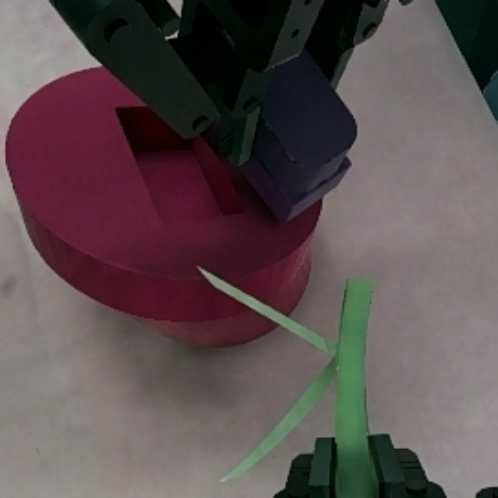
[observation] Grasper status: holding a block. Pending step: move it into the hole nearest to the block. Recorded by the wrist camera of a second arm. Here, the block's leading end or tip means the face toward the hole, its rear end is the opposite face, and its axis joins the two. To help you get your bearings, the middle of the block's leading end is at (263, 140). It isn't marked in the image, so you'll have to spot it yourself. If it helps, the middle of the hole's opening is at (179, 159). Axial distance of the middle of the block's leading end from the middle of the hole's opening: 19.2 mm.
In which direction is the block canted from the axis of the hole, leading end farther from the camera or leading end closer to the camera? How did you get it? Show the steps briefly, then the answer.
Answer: If it were straight, the block would be seen about 54° from end-on
It's seen about 29° from end-on
Its rear end leans 54 - 29 = 25° closer to the camera, so its leading end points farther from the camera
Answer: farther
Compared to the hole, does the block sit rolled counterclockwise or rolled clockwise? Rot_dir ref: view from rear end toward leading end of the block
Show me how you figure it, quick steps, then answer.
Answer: Across its leading end, its midline runs from (213, 73) to (311, 204)
Matched to the hole, that would run from (239, 64) to (287, 215)
So it's rolled about 21° counterclockwise
Answer: counterclockwise
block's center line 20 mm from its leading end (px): (272, 112)
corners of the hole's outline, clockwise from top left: (113, 107), (194, 105), (246, 213), (161, 223)
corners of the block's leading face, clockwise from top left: (181, 92), (244, 54), (339, 184), (282, 225)
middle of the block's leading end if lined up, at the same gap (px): (180, 118)
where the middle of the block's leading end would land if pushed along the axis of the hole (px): (256, 178)
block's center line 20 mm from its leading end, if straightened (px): (273, 93)
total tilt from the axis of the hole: 25°
